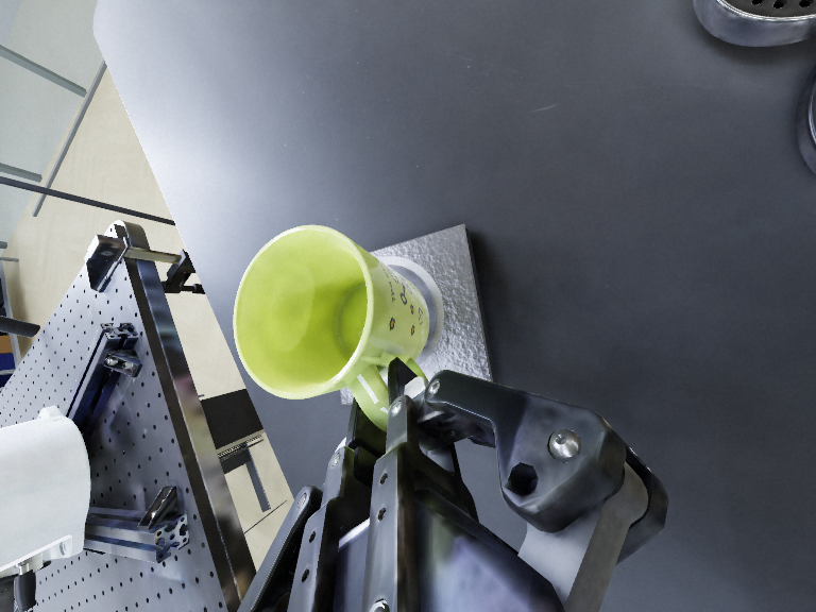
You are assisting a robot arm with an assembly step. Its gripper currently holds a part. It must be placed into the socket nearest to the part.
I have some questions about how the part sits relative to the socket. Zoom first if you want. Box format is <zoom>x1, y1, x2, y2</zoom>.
<zoom>230, 190, 490, 450</zoom>
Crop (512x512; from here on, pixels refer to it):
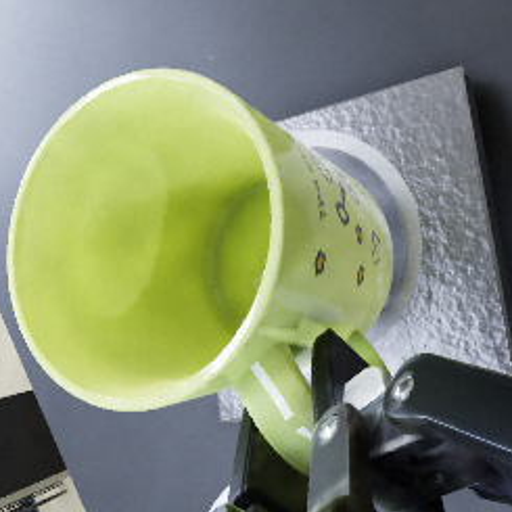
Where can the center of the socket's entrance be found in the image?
(310, 245)
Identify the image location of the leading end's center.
(297, 262)
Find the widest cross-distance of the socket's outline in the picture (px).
198 px
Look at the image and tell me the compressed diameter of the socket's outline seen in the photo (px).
176 px
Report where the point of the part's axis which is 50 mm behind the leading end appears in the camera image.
(230, 250)
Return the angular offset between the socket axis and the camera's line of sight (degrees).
27 deg
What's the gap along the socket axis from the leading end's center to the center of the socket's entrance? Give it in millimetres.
7.6 mm
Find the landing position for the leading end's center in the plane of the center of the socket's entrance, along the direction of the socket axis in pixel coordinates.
(306, 262)
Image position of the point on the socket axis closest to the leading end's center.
(301, 245)
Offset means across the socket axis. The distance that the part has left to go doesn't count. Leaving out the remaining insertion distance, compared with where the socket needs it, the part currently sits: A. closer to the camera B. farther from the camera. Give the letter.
B
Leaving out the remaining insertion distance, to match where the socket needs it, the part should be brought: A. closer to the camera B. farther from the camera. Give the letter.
A
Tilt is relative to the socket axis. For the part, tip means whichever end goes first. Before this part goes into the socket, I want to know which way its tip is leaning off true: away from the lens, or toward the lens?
Away from the lens
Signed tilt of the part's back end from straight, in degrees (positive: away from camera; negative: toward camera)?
-3°
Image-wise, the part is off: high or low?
Low
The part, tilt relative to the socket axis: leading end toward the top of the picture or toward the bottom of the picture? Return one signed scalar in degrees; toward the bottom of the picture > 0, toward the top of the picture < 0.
6
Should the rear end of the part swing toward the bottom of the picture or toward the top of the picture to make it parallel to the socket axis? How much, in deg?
Down, 6 deg
